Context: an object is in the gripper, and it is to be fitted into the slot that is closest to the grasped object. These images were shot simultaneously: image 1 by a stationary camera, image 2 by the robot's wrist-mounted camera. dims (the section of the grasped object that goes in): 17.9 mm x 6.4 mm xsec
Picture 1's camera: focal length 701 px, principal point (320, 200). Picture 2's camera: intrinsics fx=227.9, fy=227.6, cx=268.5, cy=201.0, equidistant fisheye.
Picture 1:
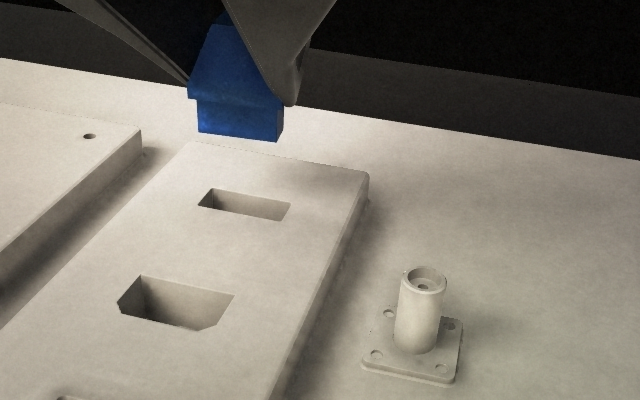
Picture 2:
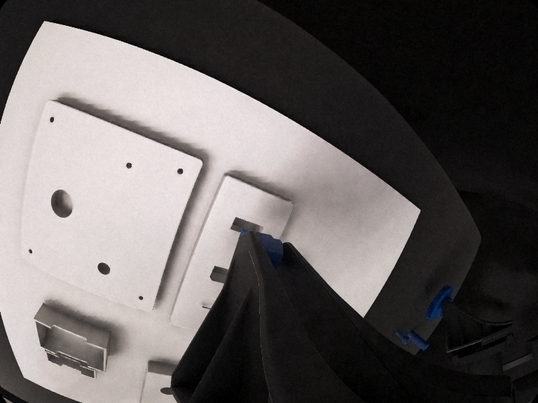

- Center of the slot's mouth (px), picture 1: (245, 203)
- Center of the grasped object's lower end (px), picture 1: (241, 130)
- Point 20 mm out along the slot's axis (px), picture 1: (244, 126)
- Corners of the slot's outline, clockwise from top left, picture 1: (211, 187), (292, 202), (281, 221), (196, 205)
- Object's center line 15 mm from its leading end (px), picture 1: (240, 67)
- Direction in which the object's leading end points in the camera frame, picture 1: [-0.05, 0.83, 0.56]
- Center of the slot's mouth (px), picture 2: (247, 227)
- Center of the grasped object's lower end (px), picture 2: (254, 236)
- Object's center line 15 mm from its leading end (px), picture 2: (263, 249)
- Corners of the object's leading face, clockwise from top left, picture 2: (242, 228), (270, 234), (267, 244), (238, 238)
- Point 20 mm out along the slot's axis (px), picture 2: (256, 240)
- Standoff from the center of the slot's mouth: 18.1 mm
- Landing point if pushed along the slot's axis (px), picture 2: (246, 225)
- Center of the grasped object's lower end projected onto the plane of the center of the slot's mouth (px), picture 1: (242, 200)

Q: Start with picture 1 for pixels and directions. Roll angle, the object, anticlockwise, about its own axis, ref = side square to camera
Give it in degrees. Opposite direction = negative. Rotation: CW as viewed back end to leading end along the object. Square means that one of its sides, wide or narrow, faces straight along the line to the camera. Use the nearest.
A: -16

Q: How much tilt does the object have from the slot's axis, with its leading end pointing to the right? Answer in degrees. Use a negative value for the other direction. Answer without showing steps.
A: 0

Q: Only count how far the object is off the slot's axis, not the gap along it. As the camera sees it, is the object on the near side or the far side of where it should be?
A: the far side

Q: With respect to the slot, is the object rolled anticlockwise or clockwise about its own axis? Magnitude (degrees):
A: 5° anticlockwise

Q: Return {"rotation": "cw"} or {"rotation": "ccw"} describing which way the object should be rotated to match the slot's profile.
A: {"rotation": "cw"}
